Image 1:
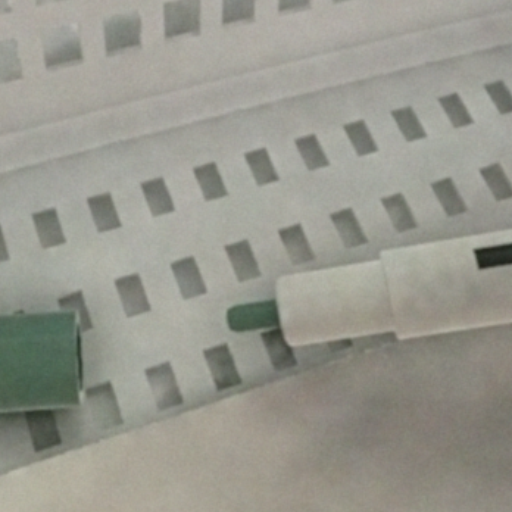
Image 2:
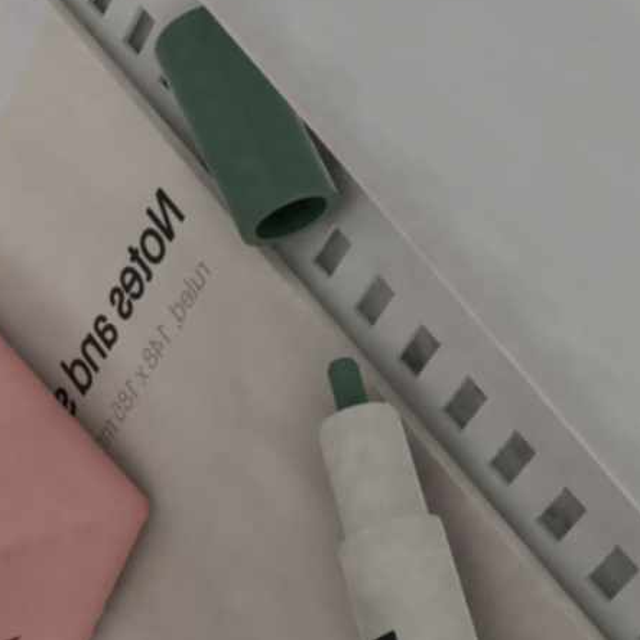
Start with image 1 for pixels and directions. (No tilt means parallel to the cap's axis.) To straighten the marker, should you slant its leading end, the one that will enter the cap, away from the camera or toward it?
toward

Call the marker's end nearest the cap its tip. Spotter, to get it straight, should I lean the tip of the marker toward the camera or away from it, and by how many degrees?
Toward the camera, 14°

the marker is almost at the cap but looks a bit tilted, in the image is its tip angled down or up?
its tip is angled down.

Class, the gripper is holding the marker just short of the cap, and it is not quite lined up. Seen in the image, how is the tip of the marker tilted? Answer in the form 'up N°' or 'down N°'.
down 5°

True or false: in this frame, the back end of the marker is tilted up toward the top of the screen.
True

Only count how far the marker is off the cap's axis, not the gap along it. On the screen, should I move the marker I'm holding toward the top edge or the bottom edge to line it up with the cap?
bottom

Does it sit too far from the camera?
No.
